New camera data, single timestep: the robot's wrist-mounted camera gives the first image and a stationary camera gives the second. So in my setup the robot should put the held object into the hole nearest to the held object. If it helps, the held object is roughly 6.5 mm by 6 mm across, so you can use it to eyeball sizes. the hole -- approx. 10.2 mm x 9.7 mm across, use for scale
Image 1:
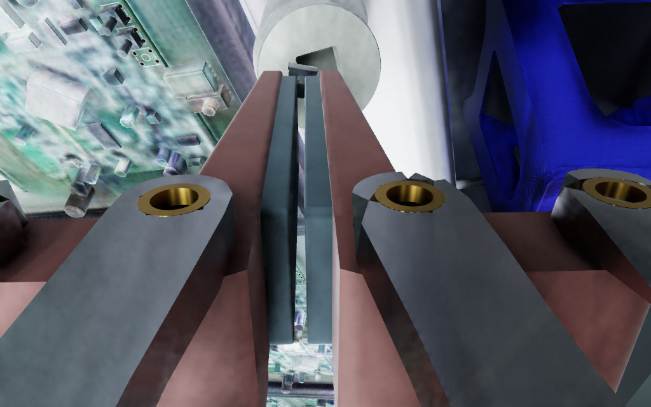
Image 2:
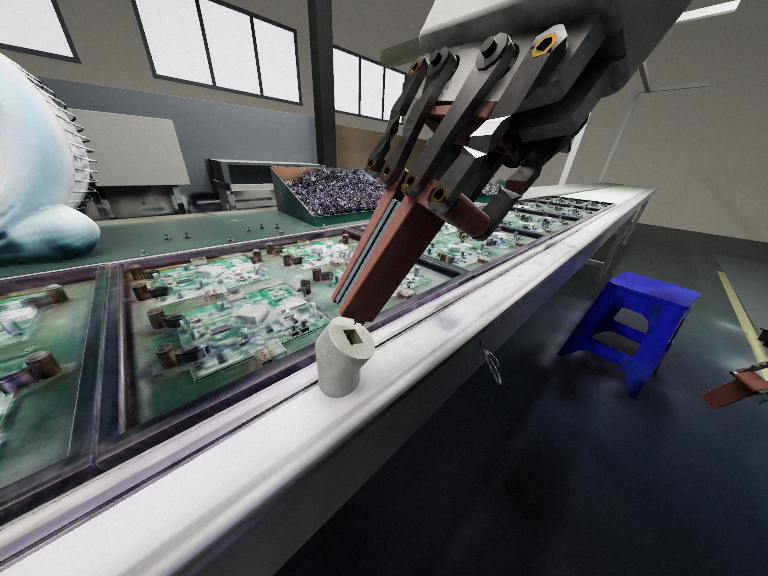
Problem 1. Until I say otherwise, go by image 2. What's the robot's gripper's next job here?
Tilt the held object's tail end 9 degrees right and 3 degrees toward the camera, pivoting on its leading end. Twist it 23 degrees counterclockwise, as seen from its tail end. Shift the held object 3.6 mm right and 4.3 mm toward the camera. Then guide it straight in.
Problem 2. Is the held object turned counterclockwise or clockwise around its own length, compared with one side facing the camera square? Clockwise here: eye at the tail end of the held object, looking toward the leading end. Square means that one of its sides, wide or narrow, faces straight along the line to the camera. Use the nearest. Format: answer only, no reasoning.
counterclockwise
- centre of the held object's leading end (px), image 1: [301, 75]
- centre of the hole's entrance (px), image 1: [320, 71]
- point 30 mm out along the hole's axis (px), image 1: [349, 105]
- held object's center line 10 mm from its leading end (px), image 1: [301, 90]
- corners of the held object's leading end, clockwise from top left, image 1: [288, 62], [317, 66], [313, 89], [285, 84]
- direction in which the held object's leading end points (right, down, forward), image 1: [-0.04, -0.52, 0.85]
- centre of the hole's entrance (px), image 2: [353, 336]
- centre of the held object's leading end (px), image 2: [356, 322]
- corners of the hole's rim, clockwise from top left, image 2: [342, 329], [355, 328], [363, 342], [350, 344]
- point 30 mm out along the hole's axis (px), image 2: [384, 299]
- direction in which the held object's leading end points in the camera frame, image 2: [-0.47, 0.82, 0.34]
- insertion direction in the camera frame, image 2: [-0.58, 0.71, 0.40]
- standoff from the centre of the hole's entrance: 6.2 mm
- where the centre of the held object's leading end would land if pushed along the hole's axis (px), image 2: [351, 328]
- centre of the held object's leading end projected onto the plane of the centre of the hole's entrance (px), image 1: [297, 70]
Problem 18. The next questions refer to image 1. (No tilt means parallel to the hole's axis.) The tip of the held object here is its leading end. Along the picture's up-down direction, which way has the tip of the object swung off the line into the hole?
Upward
